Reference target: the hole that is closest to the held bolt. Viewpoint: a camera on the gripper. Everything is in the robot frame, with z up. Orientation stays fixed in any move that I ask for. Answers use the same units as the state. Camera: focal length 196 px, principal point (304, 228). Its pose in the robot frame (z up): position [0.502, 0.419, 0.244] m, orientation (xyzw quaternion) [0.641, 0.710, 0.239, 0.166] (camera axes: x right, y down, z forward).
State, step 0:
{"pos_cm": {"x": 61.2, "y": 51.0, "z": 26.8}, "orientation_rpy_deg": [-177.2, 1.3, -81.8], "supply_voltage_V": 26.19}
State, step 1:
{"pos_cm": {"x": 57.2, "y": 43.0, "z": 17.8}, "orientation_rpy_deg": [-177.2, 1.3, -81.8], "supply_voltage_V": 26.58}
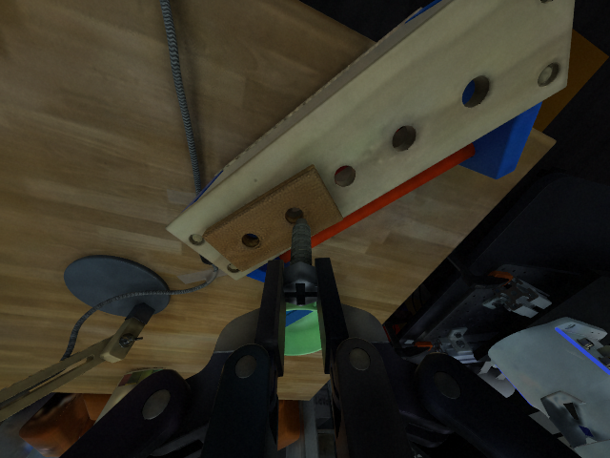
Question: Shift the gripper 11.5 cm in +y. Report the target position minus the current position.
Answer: {"x": 0.0, "y": 11.5, "z": 0.0}

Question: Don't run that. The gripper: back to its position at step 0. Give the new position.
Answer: {"x": 61.2, "y": 51.0, "z": 26.8}

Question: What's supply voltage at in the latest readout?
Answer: 26.58 V

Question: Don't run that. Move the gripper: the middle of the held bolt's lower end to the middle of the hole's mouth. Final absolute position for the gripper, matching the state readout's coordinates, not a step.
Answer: {"x": 57.2, "y": 42.6, "z": 17.0}
